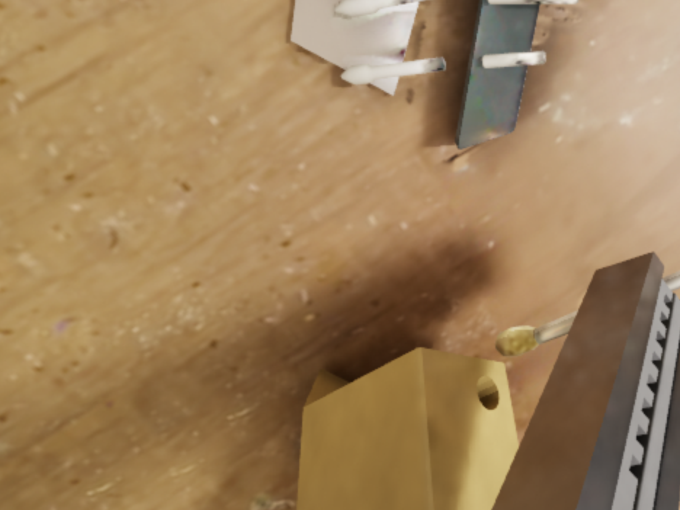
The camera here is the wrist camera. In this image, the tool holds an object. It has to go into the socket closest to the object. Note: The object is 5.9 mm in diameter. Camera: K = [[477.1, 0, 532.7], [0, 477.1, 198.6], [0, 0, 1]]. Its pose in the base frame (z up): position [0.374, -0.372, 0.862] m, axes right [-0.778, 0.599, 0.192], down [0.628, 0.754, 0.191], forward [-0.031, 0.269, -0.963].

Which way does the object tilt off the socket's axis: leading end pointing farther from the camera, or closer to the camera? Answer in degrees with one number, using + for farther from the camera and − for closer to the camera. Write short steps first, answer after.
If it were straight, the object would be seen about 55° from end-on
It's seen about 51° from end-on
Its tail end leans 55 - 51 = 4° closer to the camera, so its leading end points farther from the camera
Answer: 4
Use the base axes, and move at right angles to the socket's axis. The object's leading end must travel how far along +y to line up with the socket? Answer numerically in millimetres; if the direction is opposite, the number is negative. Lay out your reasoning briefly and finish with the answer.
Move down in the image ≈ 7.3 mm, along [0.25, 0.82, 0.51]
Move farther from the camera ≈ -6.9 mm, along [-0.36, 0.57, -0.74]
y: 7.3 × 0.82 + -6.9 × 0.57 = 2.1 mm
Answer: 2.1
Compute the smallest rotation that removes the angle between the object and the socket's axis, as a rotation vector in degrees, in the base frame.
[0, -5, 0]
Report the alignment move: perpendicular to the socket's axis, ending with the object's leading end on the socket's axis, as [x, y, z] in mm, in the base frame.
[4.2, 2.1, 8.8]
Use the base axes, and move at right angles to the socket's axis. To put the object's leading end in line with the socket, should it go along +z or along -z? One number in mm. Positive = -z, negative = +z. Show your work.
Move down in the image ≈ 7.3 mm, along [0.25, 0.82, 0.51]
Move farther from the camera ≈ -6.9 mm, along [-0.36, 0.57, -0.74]
z: 7.3 × 0.51 + -6.9 × -0.74 = 8.8 mm
Answer: -8.8
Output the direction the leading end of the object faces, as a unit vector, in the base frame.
[0.86, 0.00, -0.51]
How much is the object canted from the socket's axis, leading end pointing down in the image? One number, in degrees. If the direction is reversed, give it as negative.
-3
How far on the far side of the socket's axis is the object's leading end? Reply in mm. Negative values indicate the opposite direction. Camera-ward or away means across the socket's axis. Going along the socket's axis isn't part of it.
6.9
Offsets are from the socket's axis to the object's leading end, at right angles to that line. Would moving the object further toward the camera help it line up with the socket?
Yes
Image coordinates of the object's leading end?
[499, 347]
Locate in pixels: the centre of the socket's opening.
[488, 392]
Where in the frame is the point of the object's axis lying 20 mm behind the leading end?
[574, 316]
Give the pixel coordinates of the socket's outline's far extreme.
[497, 387]
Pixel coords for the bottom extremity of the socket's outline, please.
[494, 409]
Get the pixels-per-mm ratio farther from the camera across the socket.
3.2
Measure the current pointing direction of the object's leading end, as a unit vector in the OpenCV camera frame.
[-0.77, 0.44, 0.46]
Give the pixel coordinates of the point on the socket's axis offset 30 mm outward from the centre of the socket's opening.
[616, 336]
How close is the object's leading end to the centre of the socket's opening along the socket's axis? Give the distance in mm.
1.6 mm
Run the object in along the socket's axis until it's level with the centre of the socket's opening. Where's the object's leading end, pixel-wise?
[493, 350]
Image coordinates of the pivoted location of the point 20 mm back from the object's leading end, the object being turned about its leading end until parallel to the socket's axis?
[575, 310]
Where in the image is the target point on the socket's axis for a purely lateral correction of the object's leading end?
[494, 390]
